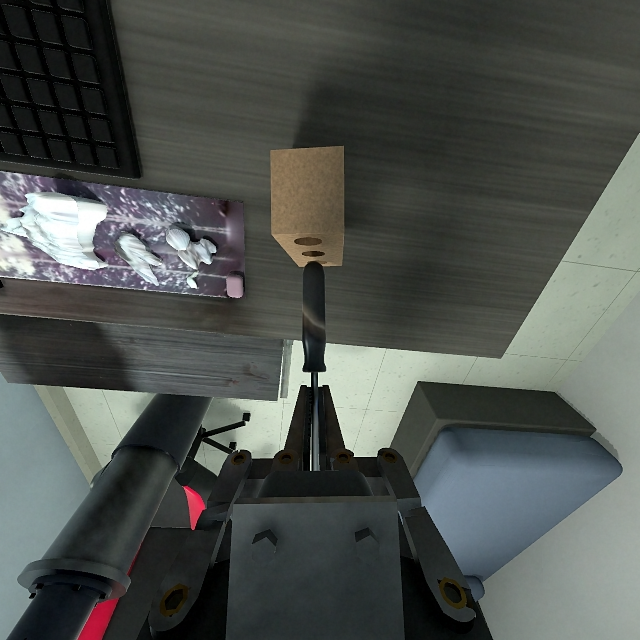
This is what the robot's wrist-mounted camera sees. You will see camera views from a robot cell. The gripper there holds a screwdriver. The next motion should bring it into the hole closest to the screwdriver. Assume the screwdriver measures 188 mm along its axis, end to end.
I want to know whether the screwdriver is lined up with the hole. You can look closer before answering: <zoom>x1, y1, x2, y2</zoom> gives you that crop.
<zoom>240, 230, 390, 380</zoom>
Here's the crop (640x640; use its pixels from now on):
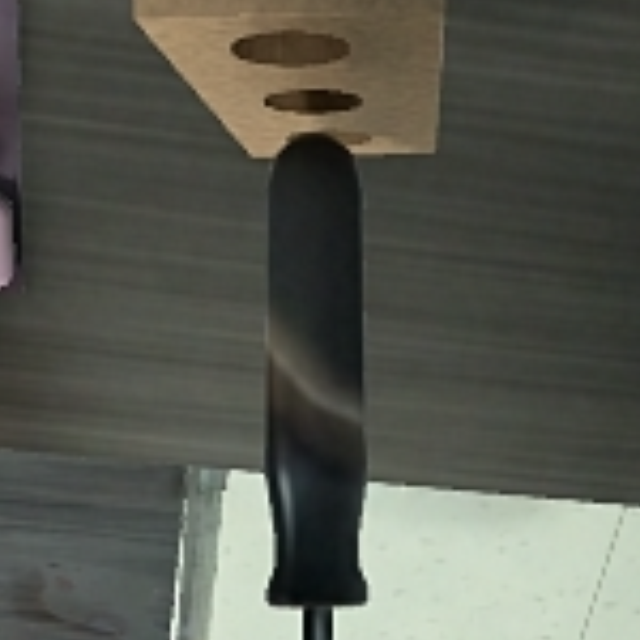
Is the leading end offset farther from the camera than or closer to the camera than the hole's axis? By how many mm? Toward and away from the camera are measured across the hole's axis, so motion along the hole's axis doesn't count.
Unclear from this view: probably between 10.0 mm closer and 5.0 mm farther. A closer look or another angle would help.
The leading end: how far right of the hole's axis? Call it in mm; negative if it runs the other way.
+0.1
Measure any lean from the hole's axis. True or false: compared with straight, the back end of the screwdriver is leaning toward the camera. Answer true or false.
true
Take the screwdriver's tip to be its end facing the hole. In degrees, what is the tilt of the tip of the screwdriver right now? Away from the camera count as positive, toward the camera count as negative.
+15°
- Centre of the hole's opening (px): (313, 102)
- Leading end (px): (314, 139)
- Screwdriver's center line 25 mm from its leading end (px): (315, 261)
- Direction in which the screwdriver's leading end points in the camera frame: [-0.01, -0.97, 0.24]
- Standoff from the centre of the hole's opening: 8.5 mm
